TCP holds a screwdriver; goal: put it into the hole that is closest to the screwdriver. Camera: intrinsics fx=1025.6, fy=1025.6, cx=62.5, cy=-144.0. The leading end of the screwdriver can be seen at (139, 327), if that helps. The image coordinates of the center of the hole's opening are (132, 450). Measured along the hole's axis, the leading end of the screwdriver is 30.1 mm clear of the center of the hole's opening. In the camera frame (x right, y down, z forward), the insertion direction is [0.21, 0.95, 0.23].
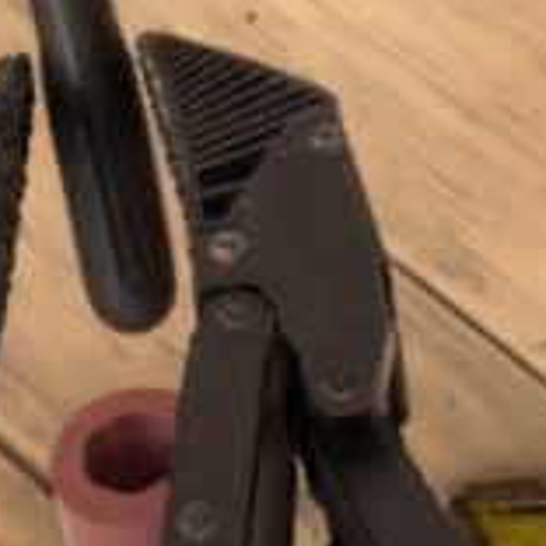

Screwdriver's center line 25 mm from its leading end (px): (115, 210)
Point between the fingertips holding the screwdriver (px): (88, 67)
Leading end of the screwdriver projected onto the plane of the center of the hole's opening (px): (167, 447)
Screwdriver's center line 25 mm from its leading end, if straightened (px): (115, 220)

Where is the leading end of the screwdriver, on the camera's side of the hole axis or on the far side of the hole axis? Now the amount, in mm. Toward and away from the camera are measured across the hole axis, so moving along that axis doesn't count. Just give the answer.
1 mm to the camera's side

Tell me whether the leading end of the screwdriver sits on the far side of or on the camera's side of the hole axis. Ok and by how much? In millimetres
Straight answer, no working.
1 mm to the camera's side

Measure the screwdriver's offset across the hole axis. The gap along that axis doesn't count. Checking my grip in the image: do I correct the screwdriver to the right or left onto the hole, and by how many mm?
Left, 7 mm

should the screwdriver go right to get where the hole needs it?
no

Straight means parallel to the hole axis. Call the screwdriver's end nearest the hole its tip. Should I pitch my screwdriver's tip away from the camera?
Yes.

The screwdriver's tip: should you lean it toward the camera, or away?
away
